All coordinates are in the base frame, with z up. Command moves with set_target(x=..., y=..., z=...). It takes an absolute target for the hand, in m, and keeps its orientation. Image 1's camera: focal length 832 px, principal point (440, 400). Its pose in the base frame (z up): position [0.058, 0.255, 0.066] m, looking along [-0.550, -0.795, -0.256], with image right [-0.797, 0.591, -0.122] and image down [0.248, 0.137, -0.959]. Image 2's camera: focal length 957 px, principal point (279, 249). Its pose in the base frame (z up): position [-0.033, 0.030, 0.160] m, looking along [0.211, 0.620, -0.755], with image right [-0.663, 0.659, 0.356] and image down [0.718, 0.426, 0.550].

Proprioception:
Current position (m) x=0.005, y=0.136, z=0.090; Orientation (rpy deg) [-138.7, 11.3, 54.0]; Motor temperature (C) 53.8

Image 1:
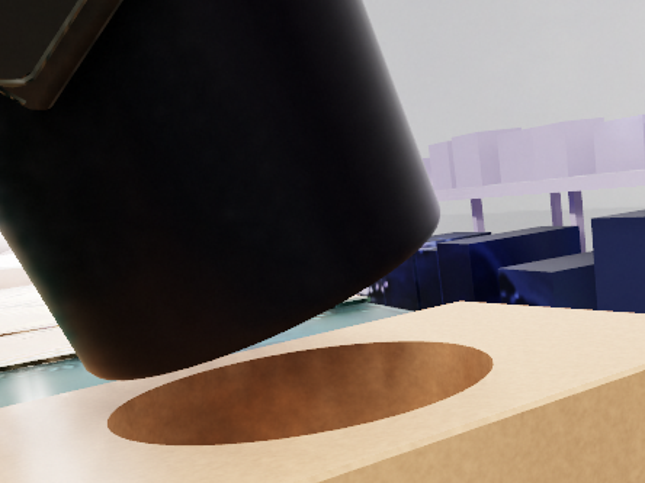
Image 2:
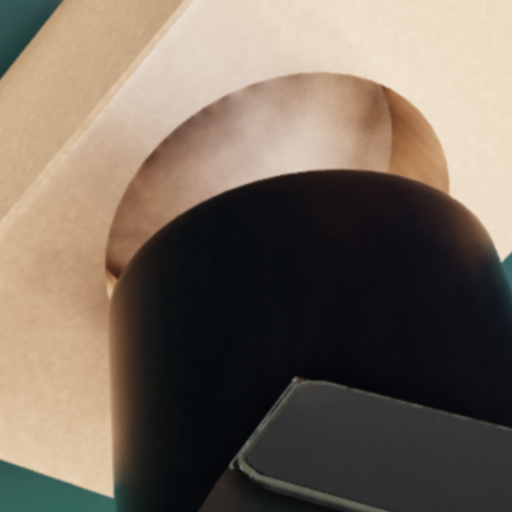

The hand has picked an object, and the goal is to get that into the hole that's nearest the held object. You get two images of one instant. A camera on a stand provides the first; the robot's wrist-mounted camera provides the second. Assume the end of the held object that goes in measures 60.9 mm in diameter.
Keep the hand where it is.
set_target(x=0.005, y=0.136, z=0.090)
